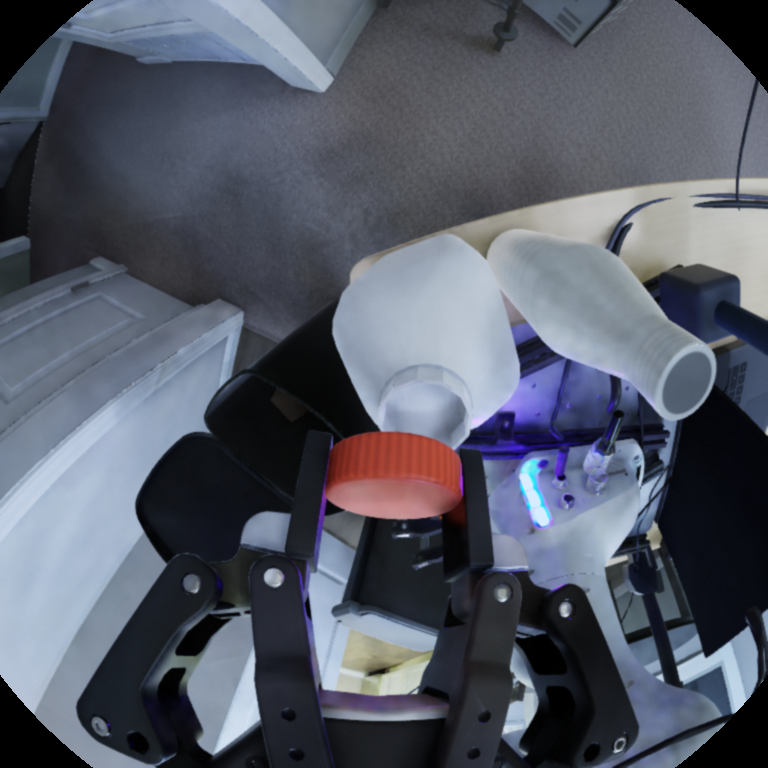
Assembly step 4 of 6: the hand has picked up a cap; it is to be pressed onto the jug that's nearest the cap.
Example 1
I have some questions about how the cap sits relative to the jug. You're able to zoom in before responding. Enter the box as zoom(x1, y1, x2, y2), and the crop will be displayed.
zoom(270, 320, 540, 590)
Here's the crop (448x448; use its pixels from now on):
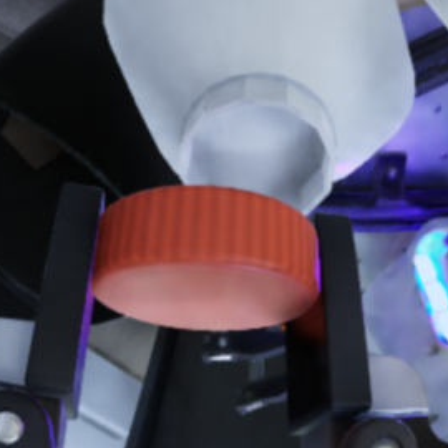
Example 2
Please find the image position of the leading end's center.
(206, 235)
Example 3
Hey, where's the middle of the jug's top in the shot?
(257, 169)
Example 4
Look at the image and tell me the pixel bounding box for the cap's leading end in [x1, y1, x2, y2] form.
[98, 180, 317, 274]
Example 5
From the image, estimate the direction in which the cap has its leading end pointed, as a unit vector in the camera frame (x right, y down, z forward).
[0.07, -0.79, 0.61]
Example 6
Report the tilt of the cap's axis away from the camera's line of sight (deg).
65 degrees
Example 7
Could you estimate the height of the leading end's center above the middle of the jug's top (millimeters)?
23 mm
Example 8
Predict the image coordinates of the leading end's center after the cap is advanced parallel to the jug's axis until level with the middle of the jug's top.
(218, 165)
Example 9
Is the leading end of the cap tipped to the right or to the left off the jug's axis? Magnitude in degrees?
left, 5 degrees
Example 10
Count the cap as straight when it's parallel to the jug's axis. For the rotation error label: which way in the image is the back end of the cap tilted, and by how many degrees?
Right, 5°
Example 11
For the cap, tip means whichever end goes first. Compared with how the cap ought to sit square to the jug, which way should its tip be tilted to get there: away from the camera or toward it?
Away from the camera
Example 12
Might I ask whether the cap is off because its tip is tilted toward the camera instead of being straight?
Yes
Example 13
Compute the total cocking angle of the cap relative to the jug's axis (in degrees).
24 degrees
